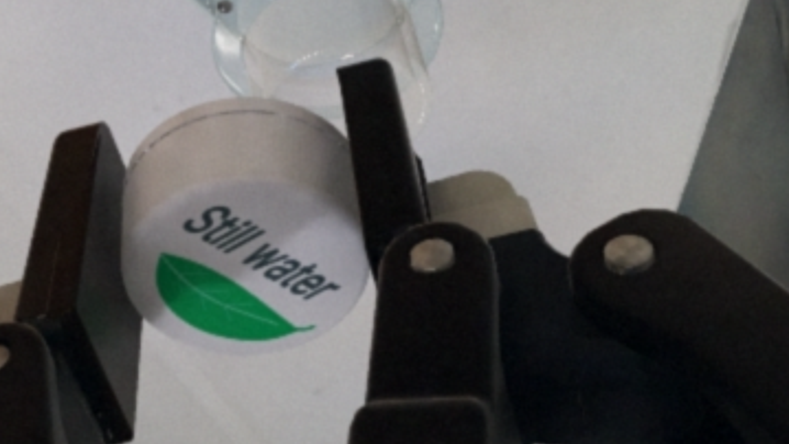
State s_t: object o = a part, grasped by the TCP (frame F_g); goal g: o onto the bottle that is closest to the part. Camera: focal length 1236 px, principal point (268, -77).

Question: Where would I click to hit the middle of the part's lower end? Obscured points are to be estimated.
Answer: (244, 189)

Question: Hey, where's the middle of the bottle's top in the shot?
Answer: (344, 113)

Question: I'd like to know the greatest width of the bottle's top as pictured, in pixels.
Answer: 184 px

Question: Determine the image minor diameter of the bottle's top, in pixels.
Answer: 127 px

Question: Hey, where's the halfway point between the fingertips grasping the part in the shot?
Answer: (236, 143)

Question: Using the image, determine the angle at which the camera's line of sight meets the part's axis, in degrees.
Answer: 43°

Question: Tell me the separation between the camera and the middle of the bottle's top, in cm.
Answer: 17.4 cm

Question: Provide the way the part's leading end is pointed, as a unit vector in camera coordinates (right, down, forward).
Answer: [-0.04, -0.51, 0.86]

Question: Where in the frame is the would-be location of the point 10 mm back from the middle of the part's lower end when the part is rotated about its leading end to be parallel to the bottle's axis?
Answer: (251, 249)

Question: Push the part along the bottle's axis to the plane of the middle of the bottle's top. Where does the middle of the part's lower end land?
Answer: (239, 154)

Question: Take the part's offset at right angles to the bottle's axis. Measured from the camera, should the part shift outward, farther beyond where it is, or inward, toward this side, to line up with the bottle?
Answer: Inward

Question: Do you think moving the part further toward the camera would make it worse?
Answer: No

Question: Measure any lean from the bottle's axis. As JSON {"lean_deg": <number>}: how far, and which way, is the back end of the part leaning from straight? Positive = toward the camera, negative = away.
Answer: {"lean_deg": 7}

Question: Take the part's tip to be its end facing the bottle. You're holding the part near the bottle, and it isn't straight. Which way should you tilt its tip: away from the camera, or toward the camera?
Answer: toward

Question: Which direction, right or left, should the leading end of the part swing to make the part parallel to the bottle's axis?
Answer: Left

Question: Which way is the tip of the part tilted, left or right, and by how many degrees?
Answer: Right, 3 degrees

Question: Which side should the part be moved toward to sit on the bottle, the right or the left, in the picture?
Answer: right

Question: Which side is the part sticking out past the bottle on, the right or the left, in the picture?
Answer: left
